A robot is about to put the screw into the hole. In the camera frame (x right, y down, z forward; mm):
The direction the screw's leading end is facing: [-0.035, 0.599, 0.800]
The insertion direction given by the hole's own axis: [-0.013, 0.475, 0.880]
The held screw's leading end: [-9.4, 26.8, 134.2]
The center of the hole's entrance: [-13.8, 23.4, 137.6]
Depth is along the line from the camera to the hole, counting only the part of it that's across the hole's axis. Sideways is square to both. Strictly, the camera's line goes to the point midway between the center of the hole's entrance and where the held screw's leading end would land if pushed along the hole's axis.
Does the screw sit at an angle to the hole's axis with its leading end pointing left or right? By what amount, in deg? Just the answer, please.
left, 3.1 degrees

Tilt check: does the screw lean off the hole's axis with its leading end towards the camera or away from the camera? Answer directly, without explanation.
towards

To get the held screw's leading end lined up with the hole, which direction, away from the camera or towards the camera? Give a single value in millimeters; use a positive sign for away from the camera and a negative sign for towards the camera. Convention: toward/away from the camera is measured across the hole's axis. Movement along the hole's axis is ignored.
+5.5

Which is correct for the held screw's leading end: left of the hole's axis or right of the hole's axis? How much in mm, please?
right, 3.3 mm
